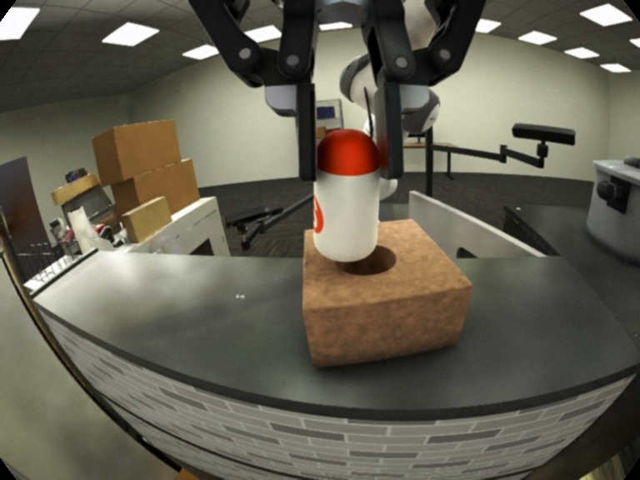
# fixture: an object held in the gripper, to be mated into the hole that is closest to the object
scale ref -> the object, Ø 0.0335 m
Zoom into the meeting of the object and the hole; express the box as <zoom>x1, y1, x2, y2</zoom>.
<zoom>230, 90, 440, 300</zoom>
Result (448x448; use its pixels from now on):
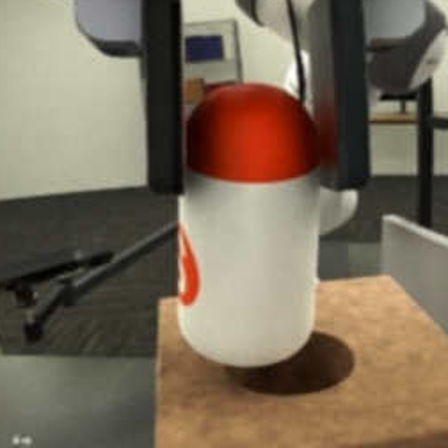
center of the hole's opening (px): (288, 359)
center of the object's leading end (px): (245, 325)
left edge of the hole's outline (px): (221, 362)
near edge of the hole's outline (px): (292, 395)
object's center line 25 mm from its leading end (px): (248, 240)
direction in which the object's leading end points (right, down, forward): [0.03, 0.77, 0.64]
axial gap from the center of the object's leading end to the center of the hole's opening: 9.4 mm
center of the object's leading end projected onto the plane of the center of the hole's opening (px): (247, 358)
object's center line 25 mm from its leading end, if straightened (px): (239, 229)
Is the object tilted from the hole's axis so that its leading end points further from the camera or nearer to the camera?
further
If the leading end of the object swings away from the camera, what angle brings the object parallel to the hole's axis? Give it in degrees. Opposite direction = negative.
-14
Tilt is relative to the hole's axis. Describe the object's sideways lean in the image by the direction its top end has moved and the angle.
Right, 5°
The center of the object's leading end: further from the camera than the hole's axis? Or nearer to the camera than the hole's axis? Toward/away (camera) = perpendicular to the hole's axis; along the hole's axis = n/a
further
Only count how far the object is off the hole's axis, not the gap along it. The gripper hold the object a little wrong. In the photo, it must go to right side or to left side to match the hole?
Right side
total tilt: 15°
